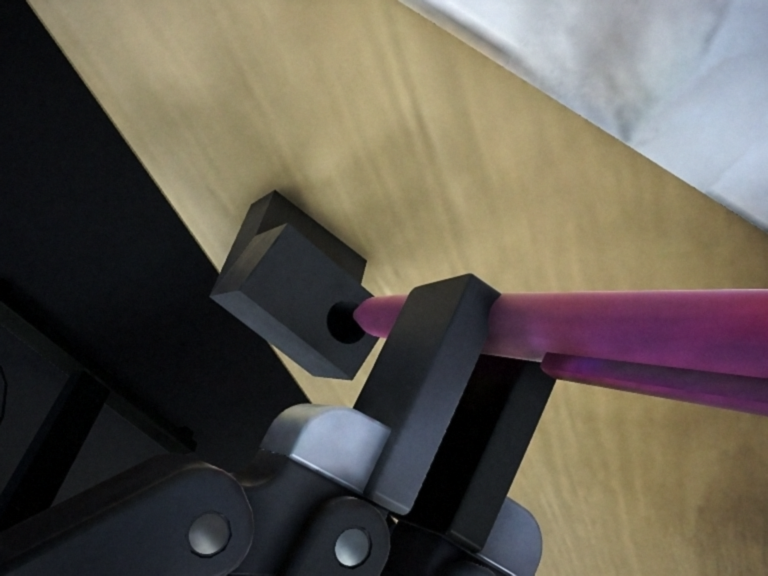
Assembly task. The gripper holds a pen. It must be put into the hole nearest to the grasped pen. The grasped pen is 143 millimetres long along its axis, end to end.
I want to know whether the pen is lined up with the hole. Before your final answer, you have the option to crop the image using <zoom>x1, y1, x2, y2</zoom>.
<zoom>280, 250, 420, 390</zoom>
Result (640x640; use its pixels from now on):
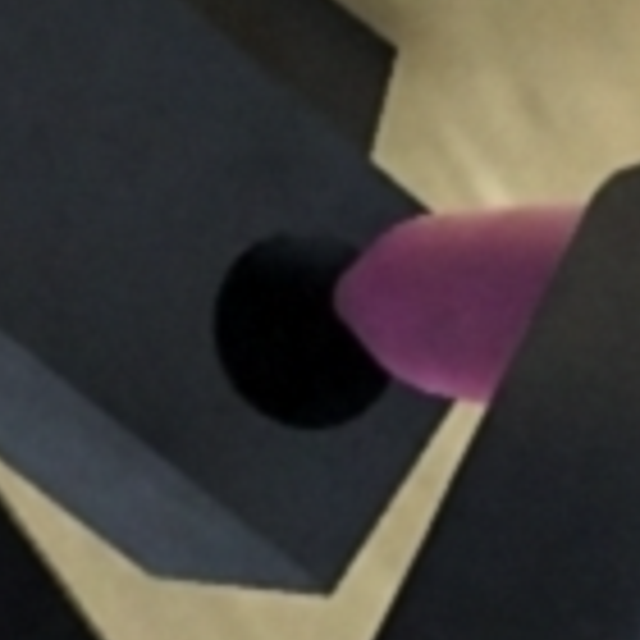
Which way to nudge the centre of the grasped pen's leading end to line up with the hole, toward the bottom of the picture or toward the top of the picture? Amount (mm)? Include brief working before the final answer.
Leading end at [357, 298], hole at [308, 329]
Gap along the axis ≈ 10.2 mm
Pushed straight in, it lands at [280, 303]
Its miss has a component of 27.7 px toward the top of the picture
Scale that way ≈ 17.14 px/mm
Offset = 27.7 / 17.14 = 1.6 mm
=> 1.6 mm down
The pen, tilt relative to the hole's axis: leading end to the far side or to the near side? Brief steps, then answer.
If it were straight, the pen would be seen about 26° from end-on
It's seen about 20° from end-on
Its back end leans 26 - 20 = 6° to the near side, so its leading end points to the far side
=> far side
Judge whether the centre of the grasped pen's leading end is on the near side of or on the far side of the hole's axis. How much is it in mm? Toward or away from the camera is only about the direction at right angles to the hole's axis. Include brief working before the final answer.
Leading end at [357, 298], hole at [308, 329]
Gap along the axis ≈ 10.2 mm
Pushed straight in, it lands at [280, 303]
Its miss has a component of 26.6 px to the near side
Scale that way ≈ 15.54 px/mm
Offset = 26.6 / 15.54 = 1.7 mm
=> 1.7 mm to the near side
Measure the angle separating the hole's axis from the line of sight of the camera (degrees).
25
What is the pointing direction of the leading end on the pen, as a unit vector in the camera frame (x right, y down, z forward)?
[-0.37, 0.01, 0.93]
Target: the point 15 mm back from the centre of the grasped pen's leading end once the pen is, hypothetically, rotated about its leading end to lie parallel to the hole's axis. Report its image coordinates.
[485, 289]
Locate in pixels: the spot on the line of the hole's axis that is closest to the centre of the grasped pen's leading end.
[386, 325]
